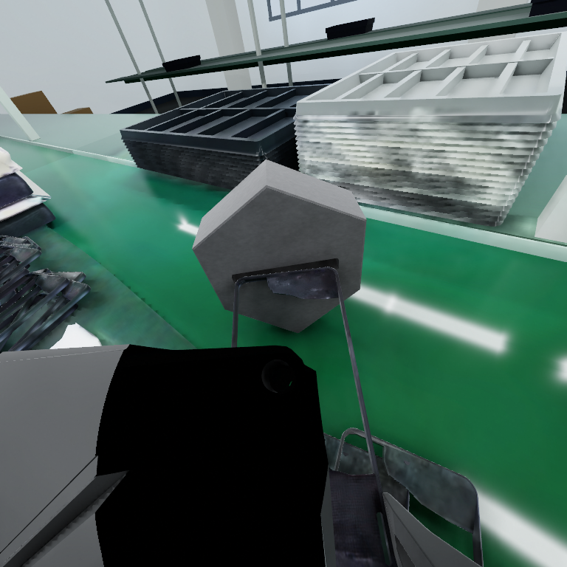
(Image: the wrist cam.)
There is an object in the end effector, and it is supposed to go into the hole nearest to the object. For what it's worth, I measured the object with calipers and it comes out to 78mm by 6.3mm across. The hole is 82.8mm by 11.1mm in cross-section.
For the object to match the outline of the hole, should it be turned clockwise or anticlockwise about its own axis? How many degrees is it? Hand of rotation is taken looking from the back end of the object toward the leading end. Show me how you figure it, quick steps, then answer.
Across its leading end, its midline runs from (239, 278) to (332, 267)
Matched to the hole, that would run from (240, 279) to (332, 267)
So it's rolled about 1° clockwise
Final answer: anticlockwise, 1°
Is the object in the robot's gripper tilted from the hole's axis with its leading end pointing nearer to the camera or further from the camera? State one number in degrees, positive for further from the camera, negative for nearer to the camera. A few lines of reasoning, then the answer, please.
If it were straight, the object would be seen about 44° from end-on
It's seen about 57° from end-on
Its back end leans 57 - 44 = 13° further from the camera, so its leading end points nearer to the camera
Final answer: -13
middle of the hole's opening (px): (284, 271)
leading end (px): (285, 273)
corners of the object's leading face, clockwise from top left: (238, 276), (332, 265), (331, 270), (241, 280)
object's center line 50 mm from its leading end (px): (289, 336)
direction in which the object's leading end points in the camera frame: [-0.06, -0.85, 0.52]
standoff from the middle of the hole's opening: 1.6 mm
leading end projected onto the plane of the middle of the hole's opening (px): (285, 272)
